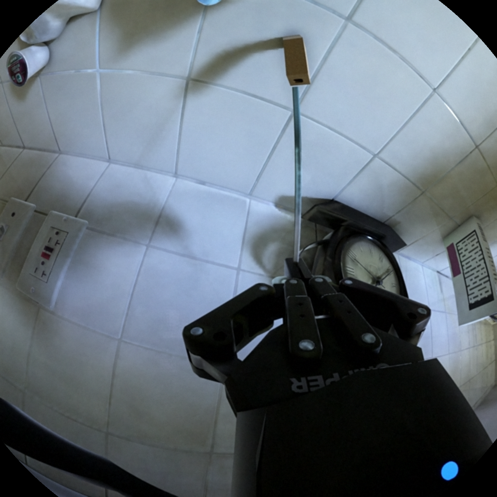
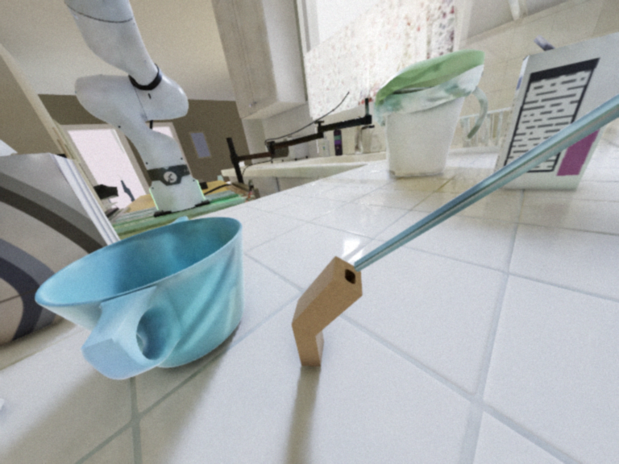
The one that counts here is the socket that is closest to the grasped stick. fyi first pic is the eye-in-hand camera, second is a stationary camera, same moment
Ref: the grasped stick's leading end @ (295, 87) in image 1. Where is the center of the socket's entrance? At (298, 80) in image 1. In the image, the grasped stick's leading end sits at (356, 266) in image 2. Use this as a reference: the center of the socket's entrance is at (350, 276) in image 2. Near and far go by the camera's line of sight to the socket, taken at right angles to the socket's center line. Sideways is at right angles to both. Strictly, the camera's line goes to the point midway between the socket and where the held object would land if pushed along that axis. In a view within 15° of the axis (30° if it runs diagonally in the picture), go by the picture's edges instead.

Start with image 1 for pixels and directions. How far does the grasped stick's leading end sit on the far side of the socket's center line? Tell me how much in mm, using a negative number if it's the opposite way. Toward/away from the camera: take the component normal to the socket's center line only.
-1.8
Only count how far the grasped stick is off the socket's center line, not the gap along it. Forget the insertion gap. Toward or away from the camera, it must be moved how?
Away from the camera
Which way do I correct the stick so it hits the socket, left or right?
right
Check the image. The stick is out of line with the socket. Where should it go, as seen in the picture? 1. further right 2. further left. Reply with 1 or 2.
1
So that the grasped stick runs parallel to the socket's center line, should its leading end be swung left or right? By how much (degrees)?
1° left
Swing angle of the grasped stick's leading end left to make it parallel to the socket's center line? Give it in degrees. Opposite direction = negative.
1
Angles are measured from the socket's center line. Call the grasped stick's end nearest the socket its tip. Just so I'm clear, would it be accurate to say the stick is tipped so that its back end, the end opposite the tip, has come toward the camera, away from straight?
No
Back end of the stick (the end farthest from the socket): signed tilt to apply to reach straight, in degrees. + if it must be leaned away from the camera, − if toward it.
-12°
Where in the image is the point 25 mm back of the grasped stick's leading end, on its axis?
(297, 120)
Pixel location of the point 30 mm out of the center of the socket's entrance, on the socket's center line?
(301, 116)
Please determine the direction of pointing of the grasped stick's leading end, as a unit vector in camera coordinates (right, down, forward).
[-0.03, -0.93, -0.35]
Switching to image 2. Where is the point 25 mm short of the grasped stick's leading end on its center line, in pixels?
(417, 229)
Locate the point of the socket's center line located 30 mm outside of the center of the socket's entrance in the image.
(403, 223)
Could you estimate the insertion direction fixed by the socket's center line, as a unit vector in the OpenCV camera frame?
[-0.47, 0.70, 0.53]
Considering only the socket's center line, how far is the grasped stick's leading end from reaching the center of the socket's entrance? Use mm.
7.0 mm
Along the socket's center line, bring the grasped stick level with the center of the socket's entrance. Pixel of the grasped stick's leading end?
(345, 277)
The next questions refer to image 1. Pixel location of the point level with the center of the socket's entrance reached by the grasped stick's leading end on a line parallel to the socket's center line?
(294, 79)
